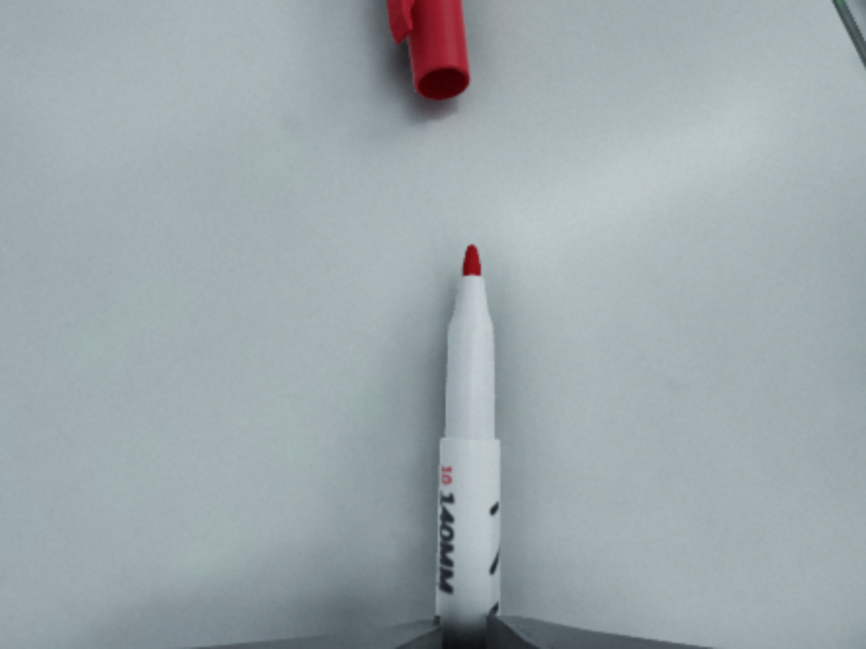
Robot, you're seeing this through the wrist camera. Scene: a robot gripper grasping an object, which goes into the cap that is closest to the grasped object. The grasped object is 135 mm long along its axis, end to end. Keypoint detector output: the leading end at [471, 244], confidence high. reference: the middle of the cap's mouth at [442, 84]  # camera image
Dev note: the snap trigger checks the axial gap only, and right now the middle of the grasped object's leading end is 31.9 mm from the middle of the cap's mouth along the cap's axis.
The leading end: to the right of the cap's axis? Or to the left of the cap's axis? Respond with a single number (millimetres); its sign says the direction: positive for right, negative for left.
2
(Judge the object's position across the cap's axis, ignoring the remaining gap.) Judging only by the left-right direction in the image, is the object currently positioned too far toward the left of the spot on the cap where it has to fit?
No
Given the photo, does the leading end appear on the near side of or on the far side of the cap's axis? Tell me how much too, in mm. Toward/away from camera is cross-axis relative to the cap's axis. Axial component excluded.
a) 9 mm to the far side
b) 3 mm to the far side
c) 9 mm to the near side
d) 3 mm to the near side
d
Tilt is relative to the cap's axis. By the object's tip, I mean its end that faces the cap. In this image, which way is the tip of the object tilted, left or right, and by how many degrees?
Right, 7 degrees
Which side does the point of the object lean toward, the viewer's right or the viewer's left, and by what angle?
The viewer's right, 7°
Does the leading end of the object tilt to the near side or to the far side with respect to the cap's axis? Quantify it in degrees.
Far side, 10°
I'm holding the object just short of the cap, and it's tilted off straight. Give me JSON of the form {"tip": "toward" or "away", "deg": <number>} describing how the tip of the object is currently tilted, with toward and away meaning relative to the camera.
{"tip": "away", "deg": 10}
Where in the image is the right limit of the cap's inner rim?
[467, 80]
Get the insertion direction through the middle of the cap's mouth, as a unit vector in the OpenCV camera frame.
[-0.13, -0.99, 0.01]
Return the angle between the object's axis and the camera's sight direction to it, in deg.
66°
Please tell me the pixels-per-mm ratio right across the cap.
5.2
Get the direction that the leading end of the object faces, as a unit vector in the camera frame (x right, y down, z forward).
[0.01, -0.98, 0.18]
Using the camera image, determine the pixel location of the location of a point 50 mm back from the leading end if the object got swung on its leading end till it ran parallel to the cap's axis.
[506, 514]
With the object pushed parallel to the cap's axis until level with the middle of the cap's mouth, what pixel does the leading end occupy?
[450, 74]
